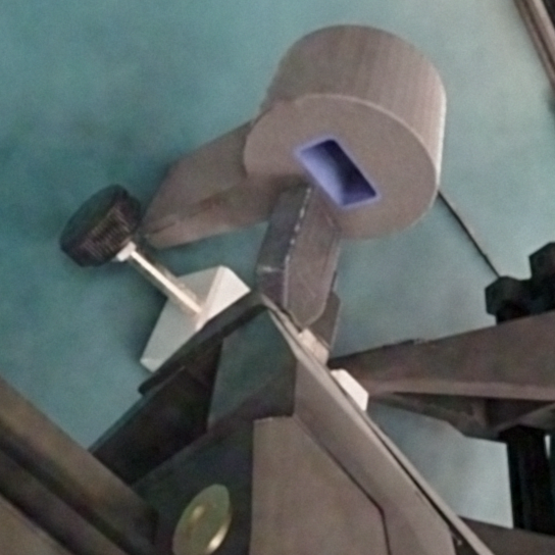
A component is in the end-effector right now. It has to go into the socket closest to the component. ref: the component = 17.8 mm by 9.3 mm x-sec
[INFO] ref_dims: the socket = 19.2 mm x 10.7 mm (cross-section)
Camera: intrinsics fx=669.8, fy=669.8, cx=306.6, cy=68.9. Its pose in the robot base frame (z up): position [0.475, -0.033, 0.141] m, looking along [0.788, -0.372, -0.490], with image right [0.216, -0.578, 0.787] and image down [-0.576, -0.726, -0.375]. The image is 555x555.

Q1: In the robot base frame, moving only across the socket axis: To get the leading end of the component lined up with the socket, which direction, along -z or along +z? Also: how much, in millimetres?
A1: +z, 10 mm
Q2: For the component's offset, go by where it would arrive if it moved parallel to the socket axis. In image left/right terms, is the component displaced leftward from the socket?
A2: Yes
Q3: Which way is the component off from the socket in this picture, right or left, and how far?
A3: Left, 3 mm
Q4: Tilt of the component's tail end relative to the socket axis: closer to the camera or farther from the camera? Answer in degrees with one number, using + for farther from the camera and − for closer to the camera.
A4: 0
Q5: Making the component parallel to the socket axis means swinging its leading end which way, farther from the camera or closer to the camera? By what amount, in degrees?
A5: 0°
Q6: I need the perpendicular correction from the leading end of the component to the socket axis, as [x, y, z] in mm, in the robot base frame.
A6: [0.0, 5.3, 10.2]
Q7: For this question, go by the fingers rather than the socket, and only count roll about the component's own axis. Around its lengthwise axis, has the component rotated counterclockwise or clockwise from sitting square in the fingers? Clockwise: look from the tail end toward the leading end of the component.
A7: Clockwise
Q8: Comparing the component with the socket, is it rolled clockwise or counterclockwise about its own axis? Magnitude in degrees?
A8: Clockwise, 9°
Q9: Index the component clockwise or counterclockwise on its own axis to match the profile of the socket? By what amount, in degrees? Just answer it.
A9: Counterclockwise, 9°
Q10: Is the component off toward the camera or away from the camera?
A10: away from the camera
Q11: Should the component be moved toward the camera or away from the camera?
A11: toward the camera
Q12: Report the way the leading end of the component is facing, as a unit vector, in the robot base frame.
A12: [1.00, -0.01, 0.01]
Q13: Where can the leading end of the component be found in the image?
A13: (313, 209)
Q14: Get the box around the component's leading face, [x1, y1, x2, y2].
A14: [279, 179, 345, 236]
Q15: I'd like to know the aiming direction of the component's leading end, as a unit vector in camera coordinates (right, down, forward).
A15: [0.23, -0.57, 0.78]
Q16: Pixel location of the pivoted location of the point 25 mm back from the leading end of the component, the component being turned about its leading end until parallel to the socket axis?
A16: (287, 299)
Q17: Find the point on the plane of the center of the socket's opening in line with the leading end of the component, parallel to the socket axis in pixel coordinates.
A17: (315, 202)
